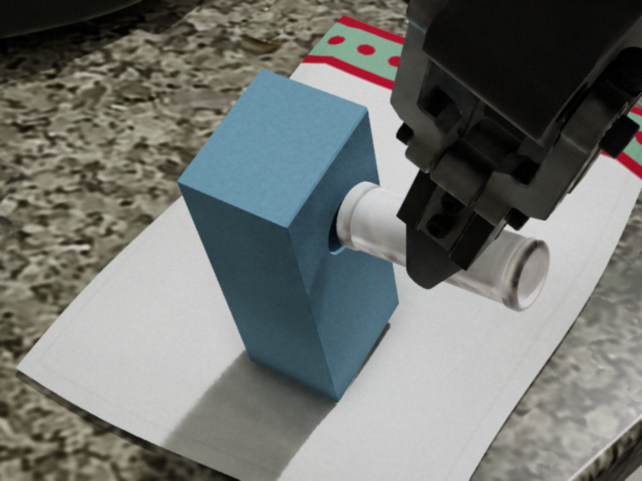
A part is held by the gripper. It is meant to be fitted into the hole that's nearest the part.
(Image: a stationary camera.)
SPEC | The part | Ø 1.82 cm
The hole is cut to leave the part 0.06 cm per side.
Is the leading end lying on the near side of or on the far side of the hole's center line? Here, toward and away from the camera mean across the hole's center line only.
Near side

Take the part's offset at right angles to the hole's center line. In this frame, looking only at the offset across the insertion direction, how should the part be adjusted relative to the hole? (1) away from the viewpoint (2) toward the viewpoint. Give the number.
1

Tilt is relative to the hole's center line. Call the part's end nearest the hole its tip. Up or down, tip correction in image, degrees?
Up 2°

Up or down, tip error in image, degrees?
Down 2°

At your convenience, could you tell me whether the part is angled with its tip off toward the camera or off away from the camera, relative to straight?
Away

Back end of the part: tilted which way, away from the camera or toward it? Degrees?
Toward the camera, 10°

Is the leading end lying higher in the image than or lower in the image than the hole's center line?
Higher

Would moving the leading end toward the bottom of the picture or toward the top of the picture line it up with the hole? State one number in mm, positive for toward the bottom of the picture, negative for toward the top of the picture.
3

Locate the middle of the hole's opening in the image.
(346, 220)

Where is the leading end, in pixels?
(355, 214)

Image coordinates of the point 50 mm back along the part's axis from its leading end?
(521, 273)

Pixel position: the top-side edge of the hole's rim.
(360, 187)

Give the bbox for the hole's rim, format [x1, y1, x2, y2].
[328, 187, 364, 254]

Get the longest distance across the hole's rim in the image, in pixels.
72 px

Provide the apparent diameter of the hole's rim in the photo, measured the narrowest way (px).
26 px

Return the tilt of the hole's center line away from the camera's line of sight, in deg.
69°

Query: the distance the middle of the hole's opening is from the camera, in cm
30.9 cm

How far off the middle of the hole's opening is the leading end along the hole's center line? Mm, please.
3 mm
